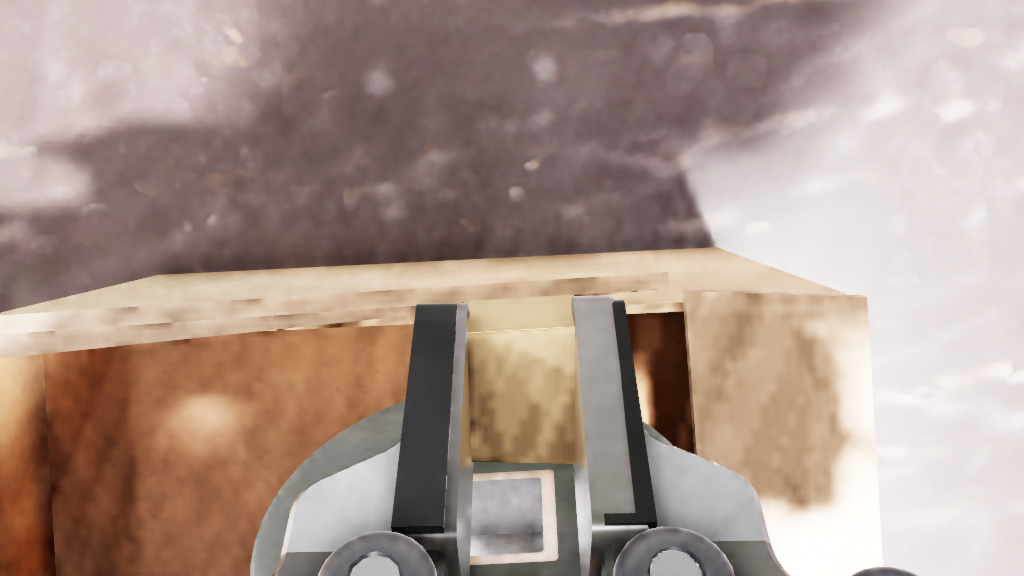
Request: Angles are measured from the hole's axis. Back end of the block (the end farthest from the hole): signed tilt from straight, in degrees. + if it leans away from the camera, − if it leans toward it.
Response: 12.4°
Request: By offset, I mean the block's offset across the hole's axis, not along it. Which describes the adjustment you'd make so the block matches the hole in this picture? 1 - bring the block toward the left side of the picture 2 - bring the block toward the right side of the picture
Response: 1
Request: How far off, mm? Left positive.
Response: -7.7 mm
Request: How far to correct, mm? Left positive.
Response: 7.7 mm
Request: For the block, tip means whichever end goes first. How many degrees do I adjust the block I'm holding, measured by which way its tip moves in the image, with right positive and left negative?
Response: 6.2°
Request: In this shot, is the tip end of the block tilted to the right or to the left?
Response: It's tilted to the left.
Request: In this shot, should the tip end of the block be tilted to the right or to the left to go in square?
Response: It should be tilted to the right.
